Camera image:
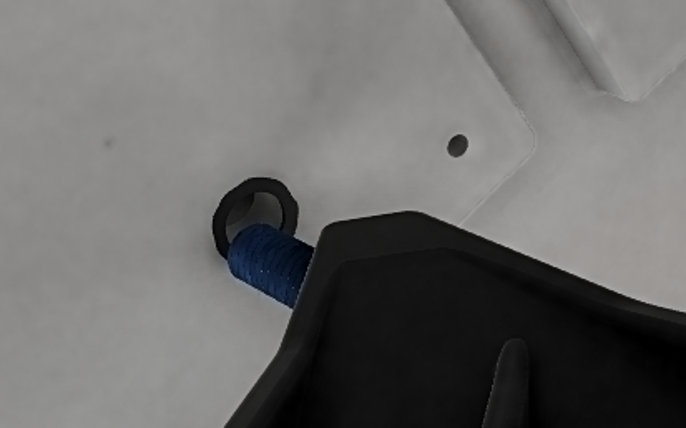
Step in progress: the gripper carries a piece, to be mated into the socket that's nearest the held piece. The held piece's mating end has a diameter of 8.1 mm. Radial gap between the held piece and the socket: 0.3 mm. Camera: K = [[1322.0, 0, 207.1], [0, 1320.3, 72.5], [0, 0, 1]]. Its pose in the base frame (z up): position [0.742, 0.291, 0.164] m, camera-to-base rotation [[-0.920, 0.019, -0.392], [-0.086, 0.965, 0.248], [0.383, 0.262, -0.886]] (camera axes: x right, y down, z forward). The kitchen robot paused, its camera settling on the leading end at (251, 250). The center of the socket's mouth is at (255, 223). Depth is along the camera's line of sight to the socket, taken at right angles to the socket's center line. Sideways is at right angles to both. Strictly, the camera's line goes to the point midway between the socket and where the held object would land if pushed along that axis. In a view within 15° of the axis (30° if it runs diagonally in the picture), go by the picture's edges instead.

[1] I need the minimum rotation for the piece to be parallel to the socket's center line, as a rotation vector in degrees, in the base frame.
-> [-4, 12, 0]
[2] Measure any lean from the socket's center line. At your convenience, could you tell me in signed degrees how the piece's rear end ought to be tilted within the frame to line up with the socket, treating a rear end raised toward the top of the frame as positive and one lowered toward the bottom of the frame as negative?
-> -10°
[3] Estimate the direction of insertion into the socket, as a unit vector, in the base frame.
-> [0.00, 0.00, -1.00]
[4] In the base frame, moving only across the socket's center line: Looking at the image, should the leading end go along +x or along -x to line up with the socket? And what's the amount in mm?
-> -x, 2.0 mm
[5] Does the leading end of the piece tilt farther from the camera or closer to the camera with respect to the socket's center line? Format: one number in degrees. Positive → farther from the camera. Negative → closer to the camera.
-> -7
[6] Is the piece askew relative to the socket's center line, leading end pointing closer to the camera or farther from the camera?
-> Closer
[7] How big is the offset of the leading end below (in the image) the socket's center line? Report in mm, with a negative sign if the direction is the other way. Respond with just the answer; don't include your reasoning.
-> 3.1
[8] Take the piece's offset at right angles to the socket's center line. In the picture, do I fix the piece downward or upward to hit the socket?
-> Fix it upward in the picture.
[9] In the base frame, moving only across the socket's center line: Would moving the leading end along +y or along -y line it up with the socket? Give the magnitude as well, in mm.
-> -y, 2.4 mm
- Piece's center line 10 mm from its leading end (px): (299, 274)
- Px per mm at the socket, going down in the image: 7.5
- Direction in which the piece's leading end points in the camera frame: [-0.57, -0.19, 0.80]
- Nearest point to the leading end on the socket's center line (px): (266, 232)
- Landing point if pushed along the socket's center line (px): (240, 240)
